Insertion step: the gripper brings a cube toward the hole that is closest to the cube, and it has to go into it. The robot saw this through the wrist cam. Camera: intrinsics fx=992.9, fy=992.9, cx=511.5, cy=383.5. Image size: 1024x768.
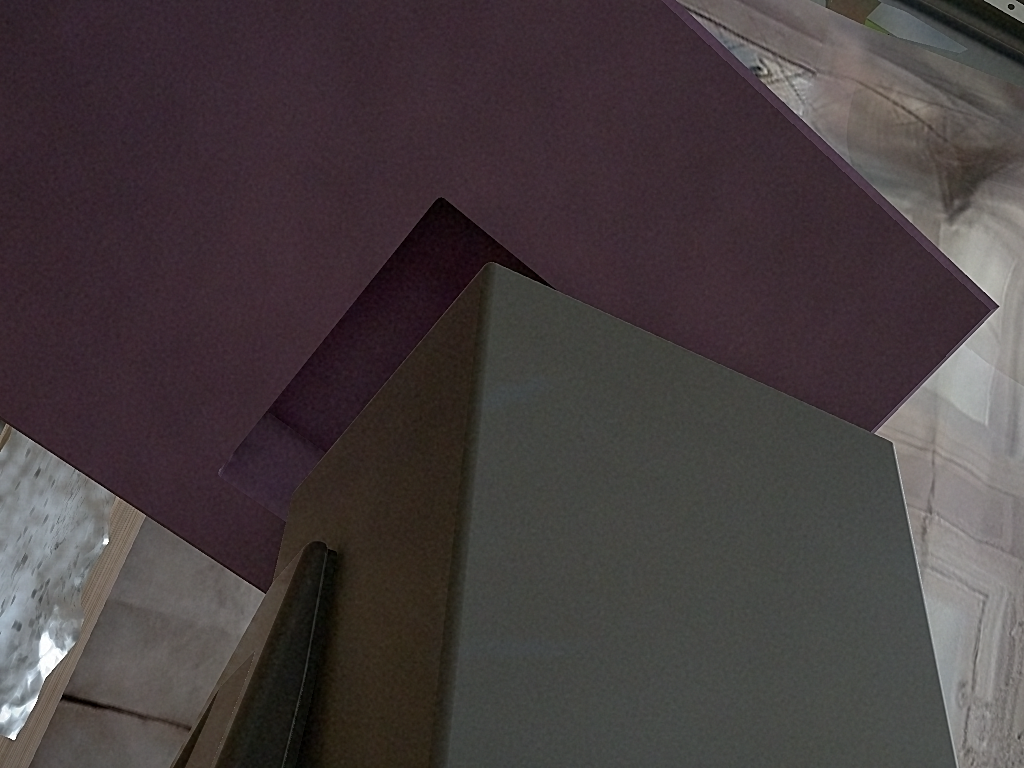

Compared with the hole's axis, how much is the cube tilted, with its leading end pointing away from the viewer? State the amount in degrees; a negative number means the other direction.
-34
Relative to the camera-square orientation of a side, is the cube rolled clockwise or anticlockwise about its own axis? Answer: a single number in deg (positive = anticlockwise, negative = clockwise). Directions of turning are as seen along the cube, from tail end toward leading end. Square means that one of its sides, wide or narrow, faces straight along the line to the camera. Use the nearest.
-32
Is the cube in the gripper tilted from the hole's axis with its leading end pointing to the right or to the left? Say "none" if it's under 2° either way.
right
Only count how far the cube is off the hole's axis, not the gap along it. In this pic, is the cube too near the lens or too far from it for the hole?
Too near
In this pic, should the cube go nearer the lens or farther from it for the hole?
Farther
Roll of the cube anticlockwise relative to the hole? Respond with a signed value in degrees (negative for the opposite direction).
9
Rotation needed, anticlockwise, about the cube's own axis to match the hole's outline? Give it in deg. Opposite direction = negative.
-9
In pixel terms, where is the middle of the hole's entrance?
(468,448)
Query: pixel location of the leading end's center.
(571,467)
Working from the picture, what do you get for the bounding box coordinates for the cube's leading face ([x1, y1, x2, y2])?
[291, 255, 896, 598]
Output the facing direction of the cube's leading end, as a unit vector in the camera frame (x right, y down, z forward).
[0.06, -0.80, 0.60]
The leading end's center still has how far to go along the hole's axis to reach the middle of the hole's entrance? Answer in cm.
2.9 cm
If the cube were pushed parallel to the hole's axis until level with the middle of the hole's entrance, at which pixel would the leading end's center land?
(550,388)
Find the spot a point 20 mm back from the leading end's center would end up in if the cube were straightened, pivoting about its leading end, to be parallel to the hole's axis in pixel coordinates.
(592,546)
